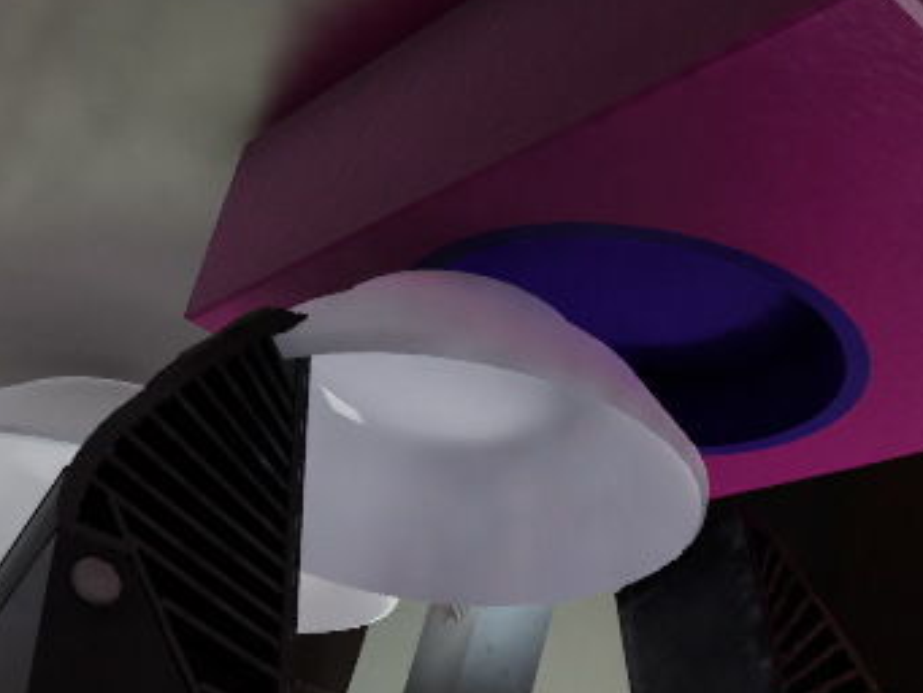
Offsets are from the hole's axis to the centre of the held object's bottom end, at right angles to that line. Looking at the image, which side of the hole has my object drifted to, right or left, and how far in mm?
Left, 25 mm

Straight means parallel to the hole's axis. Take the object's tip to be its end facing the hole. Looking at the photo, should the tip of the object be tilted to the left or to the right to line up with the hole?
To the right.

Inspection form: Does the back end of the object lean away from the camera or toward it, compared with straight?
The back end leans 7° toward the camera.

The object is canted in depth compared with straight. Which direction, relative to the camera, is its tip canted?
Away from the camera

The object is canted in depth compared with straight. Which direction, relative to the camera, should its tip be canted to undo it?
Toward the camera

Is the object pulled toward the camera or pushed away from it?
pulled

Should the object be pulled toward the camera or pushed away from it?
pushed

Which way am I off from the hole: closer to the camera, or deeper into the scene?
Closer to the camera.
